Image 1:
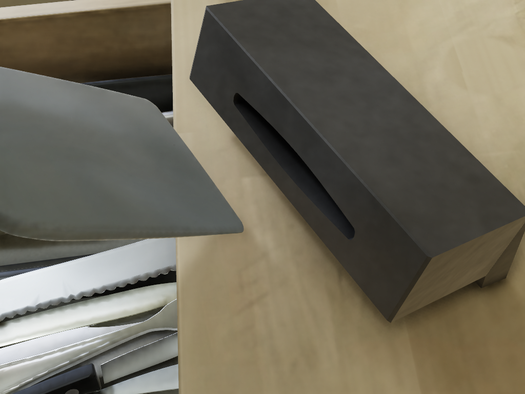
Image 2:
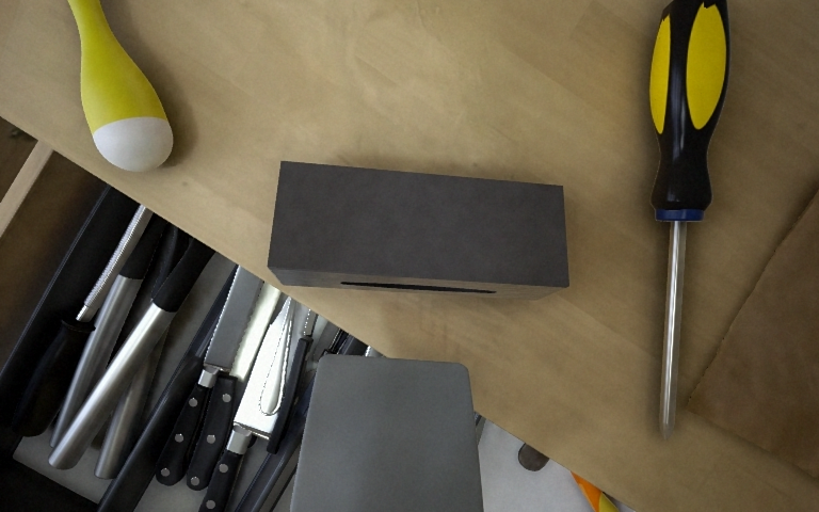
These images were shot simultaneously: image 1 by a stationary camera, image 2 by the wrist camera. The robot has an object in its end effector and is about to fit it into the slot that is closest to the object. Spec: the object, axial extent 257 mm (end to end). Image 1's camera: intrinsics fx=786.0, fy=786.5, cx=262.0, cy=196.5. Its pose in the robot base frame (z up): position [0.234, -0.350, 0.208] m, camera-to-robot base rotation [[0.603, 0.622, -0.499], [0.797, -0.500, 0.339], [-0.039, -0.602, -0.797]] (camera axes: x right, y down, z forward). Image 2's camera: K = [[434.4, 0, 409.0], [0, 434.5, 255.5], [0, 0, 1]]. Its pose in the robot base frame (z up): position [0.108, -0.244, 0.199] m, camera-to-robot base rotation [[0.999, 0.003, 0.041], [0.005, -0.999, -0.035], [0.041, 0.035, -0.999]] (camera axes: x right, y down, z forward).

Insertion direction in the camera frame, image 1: [0.80, -0.26, 0.54]
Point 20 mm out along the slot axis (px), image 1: [233, 179]
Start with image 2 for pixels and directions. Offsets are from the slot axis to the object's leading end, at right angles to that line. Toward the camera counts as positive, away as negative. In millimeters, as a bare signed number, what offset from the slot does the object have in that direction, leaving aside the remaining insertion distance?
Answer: 1.8
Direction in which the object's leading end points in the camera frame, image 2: [0.01, -0.78, 0.62]
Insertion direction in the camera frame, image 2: [0.04, -0.96, 0.27]
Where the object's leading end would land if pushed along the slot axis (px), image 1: [274, 140]
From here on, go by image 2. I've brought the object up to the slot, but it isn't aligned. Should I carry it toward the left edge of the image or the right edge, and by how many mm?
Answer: The right edge, 8.4 mm
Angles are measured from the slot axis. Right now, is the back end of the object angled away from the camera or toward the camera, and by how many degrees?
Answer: Toward the camera, 22.6 degrees
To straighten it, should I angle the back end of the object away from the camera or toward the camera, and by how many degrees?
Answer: Away from the camera, 22.6 degrees
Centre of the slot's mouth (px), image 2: [419, 287]
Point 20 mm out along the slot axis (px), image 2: [418, 340]
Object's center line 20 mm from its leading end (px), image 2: [392, 413]
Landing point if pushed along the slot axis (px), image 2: [398, 285]
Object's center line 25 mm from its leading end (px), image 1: [126, 155]
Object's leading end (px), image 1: [197, 161]
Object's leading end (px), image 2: [394, 358]
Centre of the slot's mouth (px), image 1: [290, 161]
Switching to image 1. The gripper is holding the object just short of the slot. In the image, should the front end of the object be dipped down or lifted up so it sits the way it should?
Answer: up
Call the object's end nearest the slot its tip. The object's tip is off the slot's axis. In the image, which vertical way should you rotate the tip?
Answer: Up
